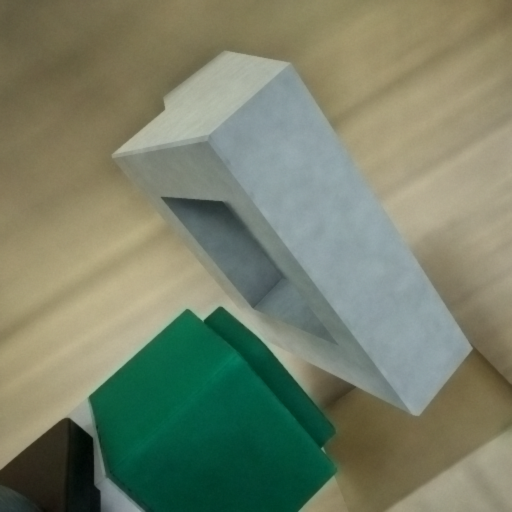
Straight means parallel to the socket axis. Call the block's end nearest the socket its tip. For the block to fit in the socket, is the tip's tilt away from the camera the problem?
No

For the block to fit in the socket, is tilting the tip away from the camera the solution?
Yes

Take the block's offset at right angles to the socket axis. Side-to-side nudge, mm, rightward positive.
-18.6 mm

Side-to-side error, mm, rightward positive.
18.6 mm

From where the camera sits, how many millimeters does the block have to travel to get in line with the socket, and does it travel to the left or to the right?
18.6 mm, to the left

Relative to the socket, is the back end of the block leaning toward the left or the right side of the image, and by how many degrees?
Toward the left side, 4 degrees

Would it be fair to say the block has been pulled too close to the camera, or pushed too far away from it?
pushed

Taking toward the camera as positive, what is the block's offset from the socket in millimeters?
-3.0 mm

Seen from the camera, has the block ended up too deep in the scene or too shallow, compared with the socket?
Too deep
